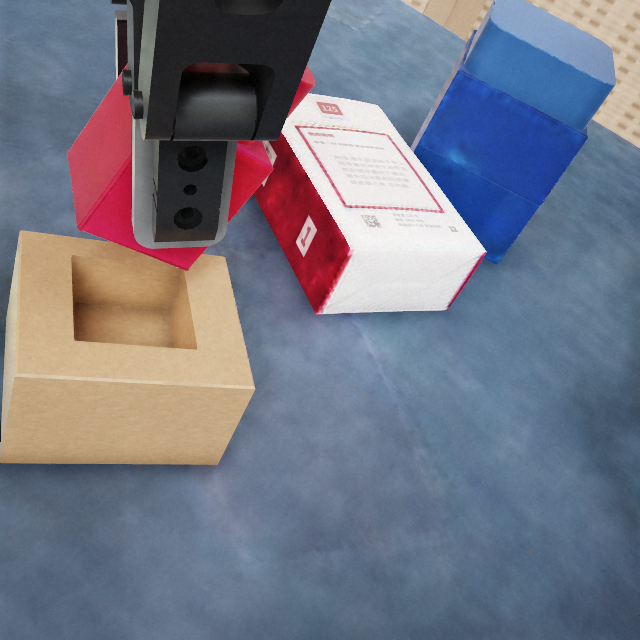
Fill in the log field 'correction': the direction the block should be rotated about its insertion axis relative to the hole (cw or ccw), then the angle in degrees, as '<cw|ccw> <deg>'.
cw 3
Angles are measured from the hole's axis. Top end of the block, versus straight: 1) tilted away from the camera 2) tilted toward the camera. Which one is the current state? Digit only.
1
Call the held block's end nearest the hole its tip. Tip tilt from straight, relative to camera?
6° toward the camera.
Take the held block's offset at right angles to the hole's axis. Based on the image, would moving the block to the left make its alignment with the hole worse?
Yes
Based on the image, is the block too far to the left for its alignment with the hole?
Yes
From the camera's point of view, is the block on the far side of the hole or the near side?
The far side
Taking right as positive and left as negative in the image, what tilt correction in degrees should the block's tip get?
18°
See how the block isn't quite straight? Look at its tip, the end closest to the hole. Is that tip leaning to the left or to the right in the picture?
Left
